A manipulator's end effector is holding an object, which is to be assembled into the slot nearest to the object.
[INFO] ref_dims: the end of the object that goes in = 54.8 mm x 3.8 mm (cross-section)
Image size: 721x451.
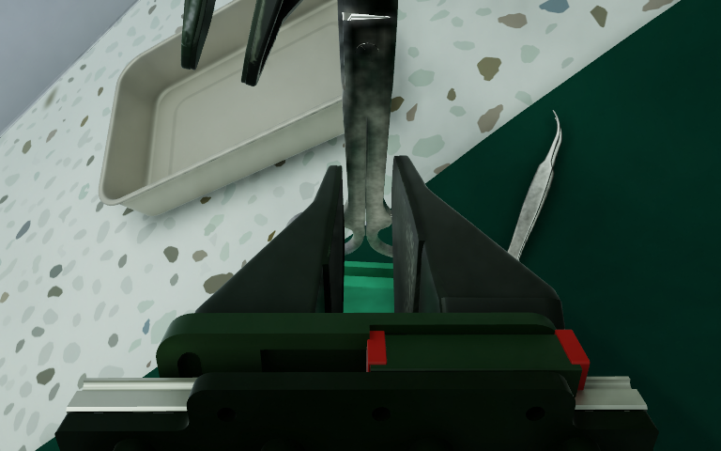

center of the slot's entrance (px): (370, 272)
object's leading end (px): (365, 255)
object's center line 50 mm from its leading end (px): (365, 167)
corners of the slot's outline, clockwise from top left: (297, 263), (442, 271), (443, 280), (296, 273)
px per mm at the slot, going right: 2.6
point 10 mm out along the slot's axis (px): (372, 254)
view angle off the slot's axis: 39°
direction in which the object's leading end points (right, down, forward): [0.01, 0.55, 0.84]
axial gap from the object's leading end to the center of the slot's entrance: 11 mm
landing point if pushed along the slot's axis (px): (363, 275)
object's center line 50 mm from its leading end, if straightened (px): (376, 145)
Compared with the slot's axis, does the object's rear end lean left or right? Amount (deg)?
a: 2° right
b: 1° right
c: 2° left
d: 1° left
c
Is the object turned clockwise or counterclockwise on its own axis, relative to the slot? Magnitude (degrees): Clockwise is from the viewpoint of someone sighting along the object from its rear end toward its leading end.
counterclockwise, 1°
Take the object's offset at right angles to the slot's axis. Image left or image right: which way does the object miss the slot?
Image left
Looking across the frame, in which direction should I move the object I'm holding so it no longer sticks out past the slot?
To the right.
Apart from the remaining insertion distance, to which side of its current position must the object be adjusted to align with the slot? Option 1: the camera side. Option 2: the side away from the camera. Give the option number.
2
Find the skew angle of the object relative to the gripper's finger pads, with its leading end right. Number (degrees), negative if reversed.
1
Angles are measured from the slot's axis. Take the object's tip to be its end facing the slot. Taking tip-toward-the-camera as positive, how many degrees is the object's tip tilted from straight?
-11 degrees
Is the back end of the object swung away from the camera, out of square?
No
